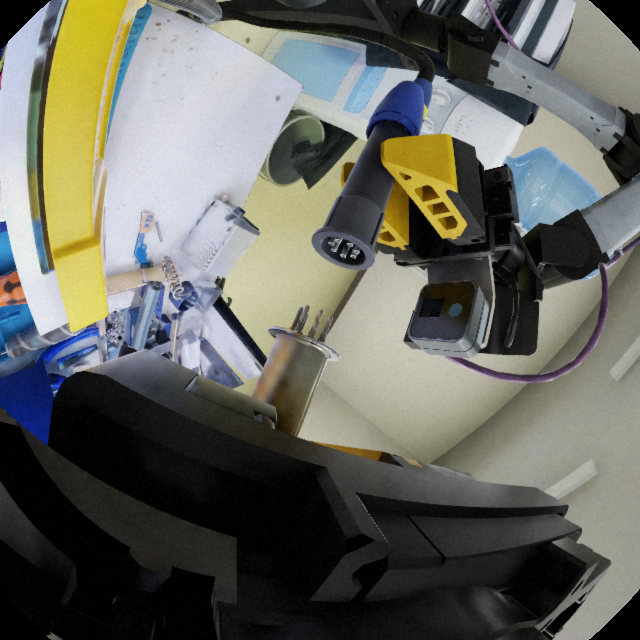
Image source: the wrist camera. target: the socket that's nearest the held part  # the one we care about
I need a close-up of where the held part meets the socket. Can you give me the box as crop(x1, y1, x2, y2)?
crop(230, 160, 490, 420)
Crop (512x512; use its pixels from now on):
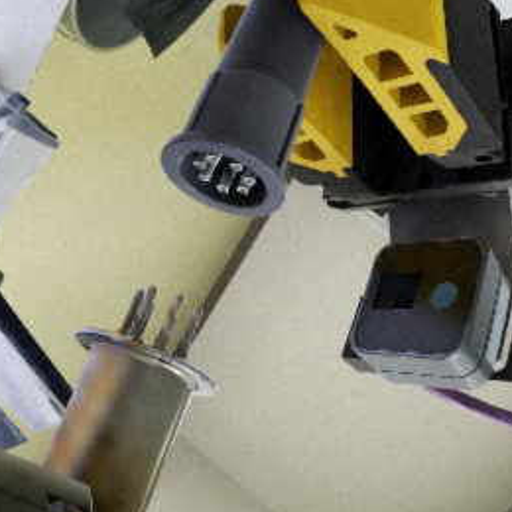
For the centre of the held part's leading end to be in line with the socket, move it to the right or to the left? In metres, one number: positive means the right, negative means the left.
-0.0001
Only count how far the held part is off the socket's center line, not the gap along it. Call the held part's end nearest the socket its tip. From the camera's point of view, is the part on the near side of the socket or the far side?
The near side.
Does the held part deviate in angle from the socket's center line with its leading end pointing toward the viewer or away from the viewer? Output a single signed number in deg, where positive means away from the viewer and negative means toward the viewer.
2
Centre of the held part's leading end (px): [171, 302]
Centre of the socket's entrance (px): [221, 181]
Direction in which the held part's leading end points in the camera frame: [0.36, -0.89, 0.28]
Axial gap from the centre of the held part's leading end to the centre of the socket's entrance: 0.0324 m
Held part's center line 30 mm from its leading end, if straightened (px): [111, 446]
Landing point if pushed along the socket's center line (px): [227, 168]
